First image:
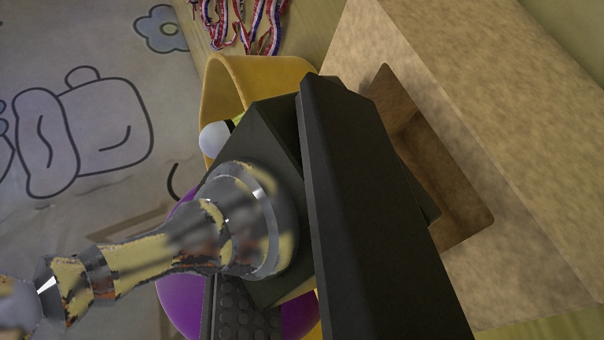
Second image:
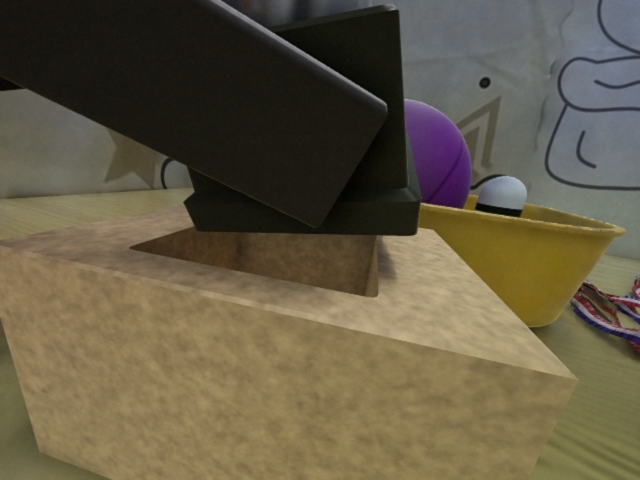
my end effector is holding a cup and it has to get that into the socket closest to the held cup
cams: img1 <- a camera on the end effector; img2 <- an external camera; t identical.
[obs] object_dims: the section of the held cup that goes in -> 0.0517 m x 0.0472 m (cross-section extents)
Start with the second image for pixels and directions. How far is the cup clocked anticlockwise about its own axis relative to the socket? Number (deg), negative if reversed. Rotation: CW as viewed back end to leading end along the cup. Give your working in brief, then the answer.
Across its leading end, its midline runs from (238, 189) to (410, 185)
Matched to the socket, that would run from (237, 190) to (410, 185)
So it's rolled about 1° clockwise
=> -1
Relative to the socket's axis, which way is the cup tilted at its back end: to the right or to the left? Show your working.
Leading end at (317, 188)
30 mm back along its center line: (299, 63)
If it were straight, that would be at (329, 70)
The difference has a component of 30.8 px to the left
At about 4.17 px/mm, that's 30.8 / 4.17 = 7.4 mm
Its back end leans asin(7.4 / 30) = 14° that way, so its leading end points to the right
=> left
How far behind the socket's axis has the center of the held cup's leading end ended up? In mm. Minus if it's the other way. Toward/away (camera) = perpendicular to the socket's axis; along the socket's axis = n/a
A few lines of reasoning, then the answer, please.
The second image: leading end at (317, 188), socket at (282, 239)
The first image: leading end at (337, 184), socket at (393, 177)
Let g be the gap along the axis, d the offset away from the second image's camera, and s the offset to the right in the second image
s ≈ 8.4 mm
In the second image it looks 15.6 mm out along the axis: 0.95 g + 0.3 d - 0.02 s = 15.6
In the first image it looks -3.5 mm across the axis (down is positive): 0.55 d - 0.83 s = -3.5
Solving: g = 14.6 mm, d = 6.3 mm
=> 6.3
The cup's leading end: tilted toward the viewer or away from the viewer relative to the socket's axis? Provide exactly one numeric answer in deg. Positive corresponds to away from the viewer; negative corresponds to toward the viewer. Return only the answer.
18
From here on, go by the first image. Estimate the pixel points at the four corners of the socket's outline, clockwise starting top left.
(384, 59), (497, 221), (401, 276), (332, 151)
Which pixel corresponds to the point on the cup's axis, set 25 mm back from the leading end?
(283, 204)
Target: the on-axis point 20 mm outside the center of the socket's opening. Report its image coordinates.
(340, 195)
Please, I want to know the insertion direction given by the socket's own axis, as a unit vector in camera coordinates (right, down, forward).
[0.88, -0.25, 0.41]
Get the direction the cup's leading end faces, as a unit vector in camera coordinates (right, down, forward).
[0.66, -0.19, 0.73]
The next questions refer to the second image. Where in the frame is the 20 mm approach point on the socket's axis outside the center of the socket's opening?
(288, 165)
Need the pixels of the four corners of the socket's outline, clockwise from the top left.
(124, 248), (239, 211), (376, 233), (378, 299)
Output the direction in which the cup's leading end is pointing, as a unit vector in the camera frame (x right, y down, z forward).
[0.12, 0.81, 0.57]
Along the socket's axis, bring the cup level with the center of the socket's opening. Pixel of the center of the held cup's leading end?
(312, 235)
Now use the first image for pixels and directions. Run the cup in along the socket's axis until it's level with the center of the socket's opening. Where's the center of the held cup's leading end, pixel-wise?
(373, 173)
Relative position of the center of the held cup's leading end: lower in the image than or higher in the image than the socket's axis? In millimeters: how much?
3.4 mm higher
